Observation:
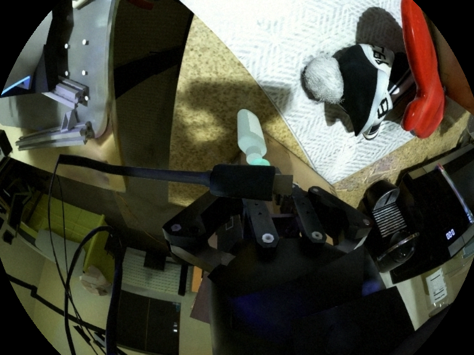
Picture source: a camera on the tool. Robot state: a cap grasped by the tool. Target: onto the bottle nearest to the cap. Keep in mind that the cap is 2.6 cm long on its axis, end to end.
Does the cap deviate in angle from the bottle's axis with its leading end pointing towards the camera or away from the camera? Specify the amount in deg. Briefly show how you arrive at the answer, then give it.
Leading end at (259, 166)
10 mm back along its center line: (260, 173)
If it were straight, that would be at (260, 173)
The difference has a component of 0.1 px away from the camera
At about 0.7 px/mm, that's 0.1 / 0.7 = 0.1 mm
Its back end leans asin(0.1 / 10) = 1° that way, so its leading end points towards the camera
Answer: 1° towards
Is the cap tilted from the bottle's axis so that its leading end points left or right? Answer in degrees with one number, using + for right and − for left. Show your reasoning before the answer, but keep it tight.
Leading end at (259, 166)
10 mm back along its center line: (260, 173)
If it were straight, that would be at (260, 173)
The difference has a component of 0.0 px right
At about 0.99 px/mm, that's 0.0 / 0.99 = 0.0 mm
Its back end leans asin(0.0 / 10) = 0° that way
Answer: 0
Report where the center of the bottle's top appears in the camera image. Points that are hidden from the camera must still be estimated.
(254, 159)
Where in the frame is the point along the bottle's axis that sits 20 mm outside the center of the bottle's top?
(256, 172)
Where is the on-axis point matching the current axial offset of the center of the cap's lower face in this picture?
(255, 167)
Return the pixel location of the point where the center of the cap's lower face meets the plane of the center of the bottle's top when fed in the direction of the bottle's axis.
(258, 158)
